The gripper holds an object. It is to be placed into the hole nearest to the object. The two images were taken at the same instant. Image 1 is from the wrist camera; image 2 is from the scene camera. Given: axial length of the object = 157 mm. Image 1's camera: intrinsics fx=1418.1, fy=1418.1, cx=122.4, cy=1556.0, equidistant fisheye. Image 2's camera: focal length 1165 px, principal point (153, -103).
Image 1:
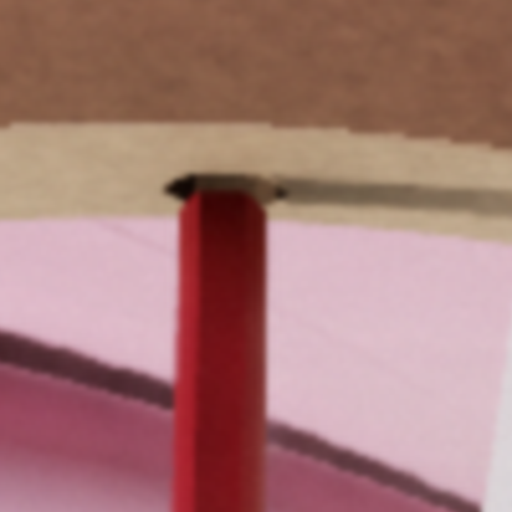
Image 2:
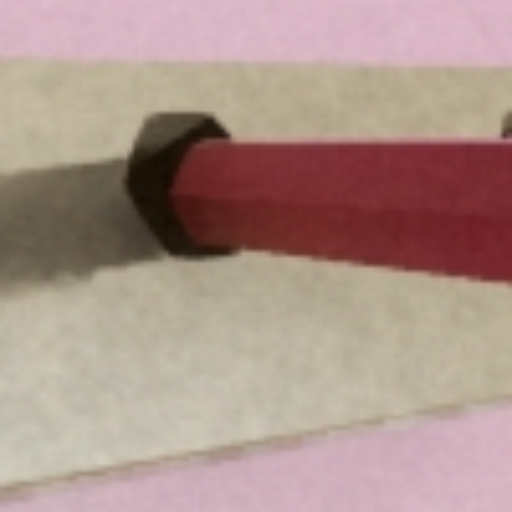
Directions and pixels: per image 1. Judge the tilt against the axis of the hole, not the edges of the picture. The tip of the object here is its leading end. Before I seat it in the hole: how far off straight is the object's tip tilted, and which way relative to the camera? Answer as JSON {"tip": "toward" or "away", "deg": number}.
{"tip": "away", "deg": 18}
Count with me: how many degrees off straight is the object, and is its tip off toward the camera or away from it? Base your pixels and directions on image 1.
18 degrees, away from the camera.
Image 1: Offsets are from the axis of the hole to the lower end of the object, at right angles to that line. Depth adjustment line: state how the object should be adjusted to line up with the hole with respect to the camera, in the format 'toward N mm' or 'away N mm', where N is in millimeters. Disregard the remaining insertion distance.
away 1.6 mm
